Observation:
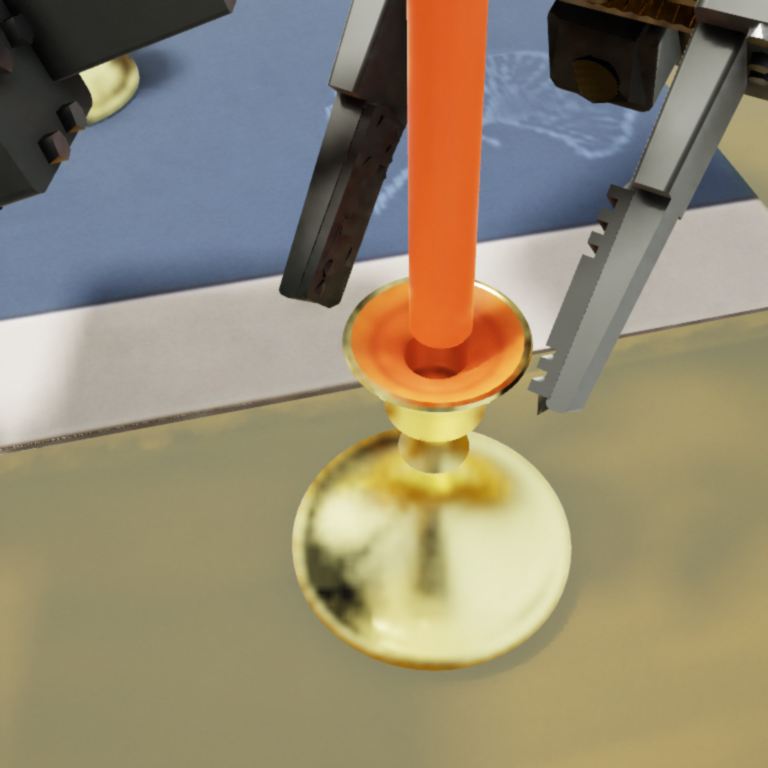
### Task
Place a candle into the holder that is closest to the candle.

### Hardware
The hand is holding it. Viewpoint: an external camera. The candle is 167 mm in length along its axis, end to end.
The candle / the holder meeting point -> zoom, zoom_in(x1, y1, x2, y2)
zoom_in(210, 120, 560, 470)
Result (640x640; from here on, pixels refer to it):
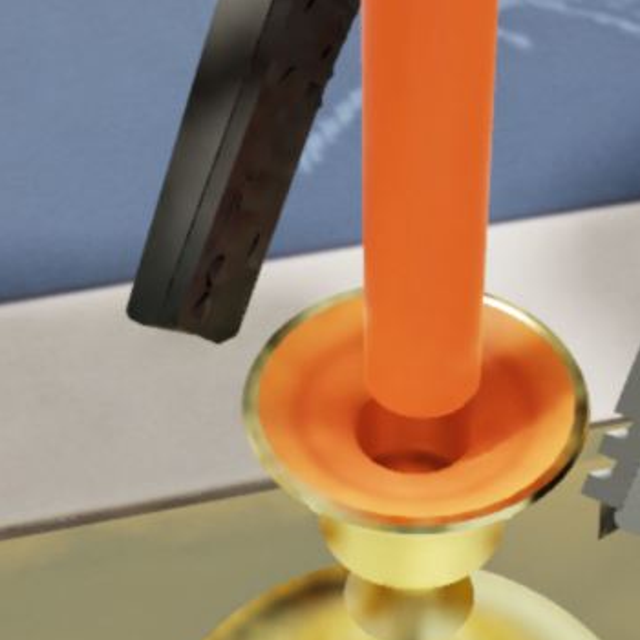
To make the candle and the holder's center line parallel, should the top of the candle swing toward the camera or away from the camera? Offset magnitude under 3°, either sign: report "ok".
Toward
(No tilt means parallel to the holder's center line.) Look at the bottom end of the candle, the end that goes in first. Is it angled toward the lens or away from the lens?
toward
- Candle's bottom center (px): (422, 384)
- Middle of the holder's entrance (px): (415, 395)
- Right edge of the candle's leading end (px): (480, 385)
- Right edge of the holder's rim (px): (569, 399)
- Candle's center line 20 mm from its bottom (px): (425, 216)
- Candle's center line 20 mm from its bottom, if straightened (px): (427, 229)
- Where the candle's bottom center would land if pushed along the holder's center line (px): (421, 393)
